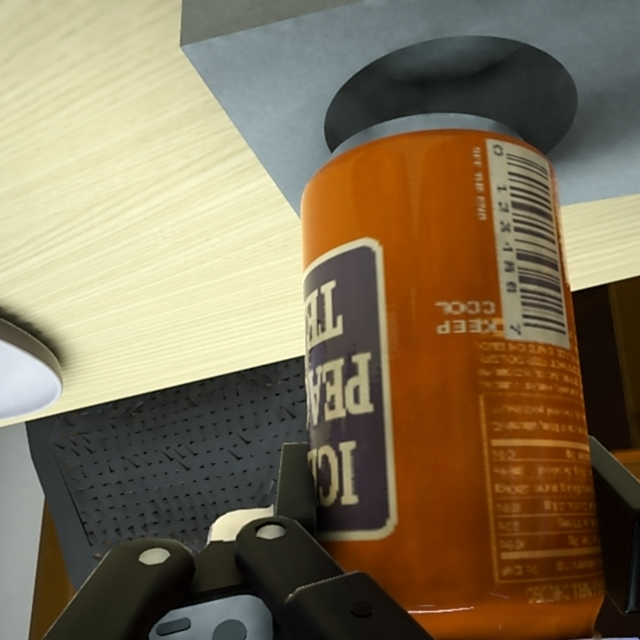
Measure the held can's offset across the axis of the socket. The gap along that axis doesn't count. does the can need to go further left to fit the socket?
no
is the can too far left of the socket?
yes
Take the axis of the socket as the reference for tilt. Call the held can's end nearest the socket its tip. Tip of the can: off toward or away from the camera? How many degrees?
Toward, 5.4°
